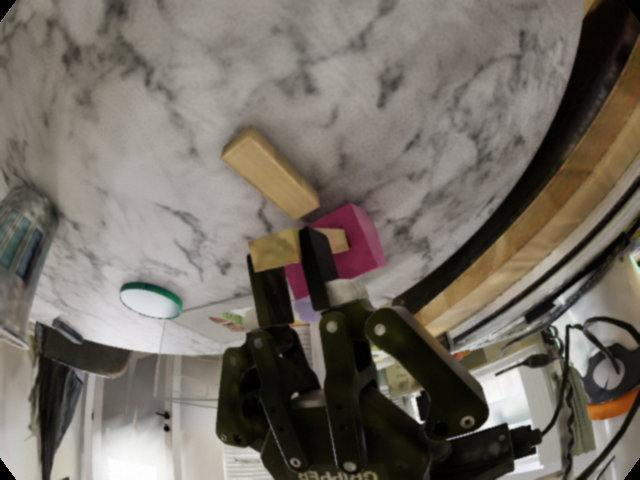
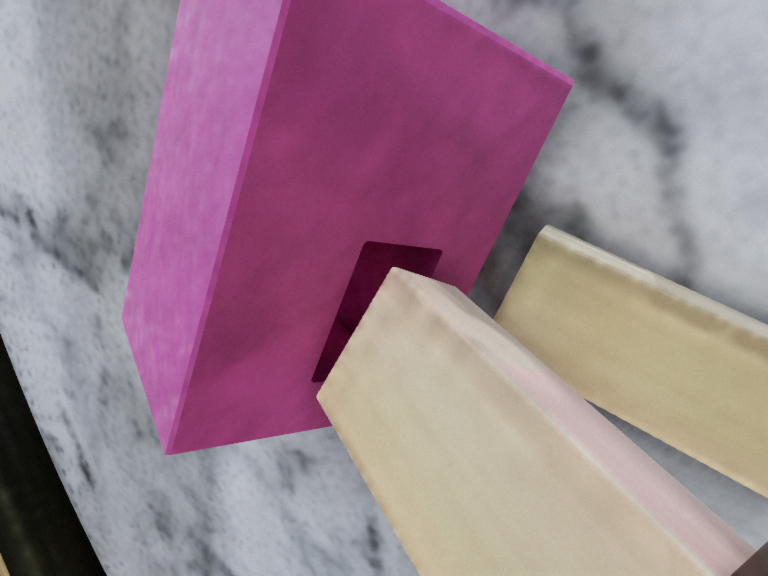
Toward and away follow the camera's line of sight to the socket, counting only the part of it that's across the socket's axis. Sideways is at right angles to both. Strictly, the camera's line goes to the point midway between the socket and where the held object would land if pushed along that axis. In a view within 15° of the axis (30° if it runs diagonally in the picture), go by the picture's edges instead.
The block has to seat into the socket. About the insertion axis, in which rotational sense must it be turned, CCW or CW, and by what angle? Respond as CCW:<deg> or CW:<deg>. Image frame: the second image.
CCW:10
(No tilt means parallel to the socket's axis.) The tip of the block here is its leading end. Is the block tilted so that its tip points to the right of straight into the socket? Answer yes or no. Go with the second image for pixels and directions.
yes
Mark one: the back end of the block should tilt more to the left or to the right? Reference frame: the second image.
right
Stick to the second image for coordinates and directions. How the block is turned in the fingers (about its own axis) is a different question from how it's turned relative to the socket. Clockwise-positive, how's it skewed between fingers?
+7°
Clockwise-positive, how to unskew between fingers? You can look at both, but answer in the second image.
-7°
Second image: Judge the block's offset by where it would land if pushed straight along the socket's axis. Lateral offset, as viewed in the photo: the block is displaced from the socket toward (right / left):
Left
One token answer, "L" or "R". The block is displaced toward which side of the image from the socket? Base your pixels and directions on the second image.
L
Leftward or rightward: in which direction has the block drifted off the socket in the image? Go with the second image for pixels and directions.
Leftward
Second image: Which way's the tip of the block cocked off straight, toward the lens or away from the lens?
Away
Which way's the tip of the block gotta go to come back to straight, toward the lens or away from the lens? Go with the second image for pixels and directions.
Toward
